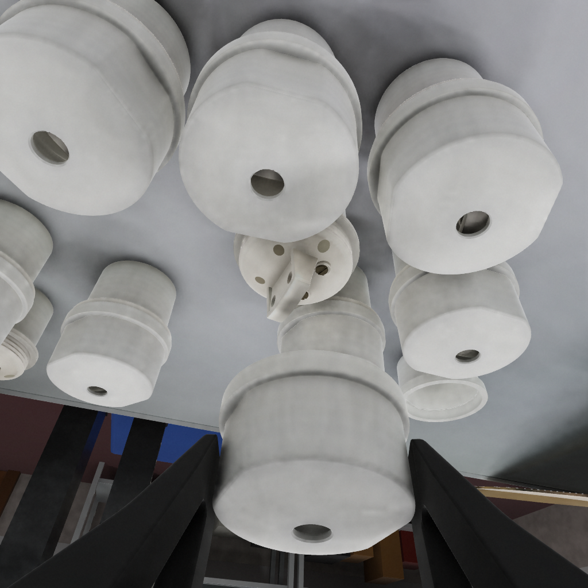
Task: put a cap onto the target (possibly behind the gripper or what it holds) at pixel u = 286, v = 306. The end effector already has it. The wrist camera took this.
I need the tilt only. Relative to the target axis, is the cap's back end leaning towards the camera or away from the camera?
towards
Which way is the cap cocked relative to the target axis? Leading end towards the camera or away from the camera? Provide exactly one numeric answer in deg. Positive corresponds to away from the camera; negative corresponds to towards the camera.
10
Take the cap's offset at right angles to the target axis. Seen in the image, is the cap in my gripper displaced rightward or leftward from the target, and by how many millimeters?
Rightward, 9.4 mm
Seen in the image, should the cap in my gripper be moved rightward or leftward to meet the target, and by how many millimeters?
Leftward, 9.4 mm
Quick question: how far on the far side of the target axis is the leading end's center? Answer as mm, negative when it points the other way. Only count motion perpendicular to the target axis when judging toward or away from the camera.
-0.4
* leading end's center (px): [313, 413]
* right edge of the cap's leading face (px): [404, 418]
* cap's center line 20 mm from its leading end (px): [312, 483]
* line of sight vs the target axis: 49°
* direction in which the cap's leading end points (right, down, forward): [0.04, -0.61, 0.79]
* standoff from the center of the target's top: 39.5 mm
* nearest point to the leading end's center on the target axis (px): [279, 413]
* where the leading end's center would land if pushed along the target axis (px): [314, 306]
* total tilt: 10°
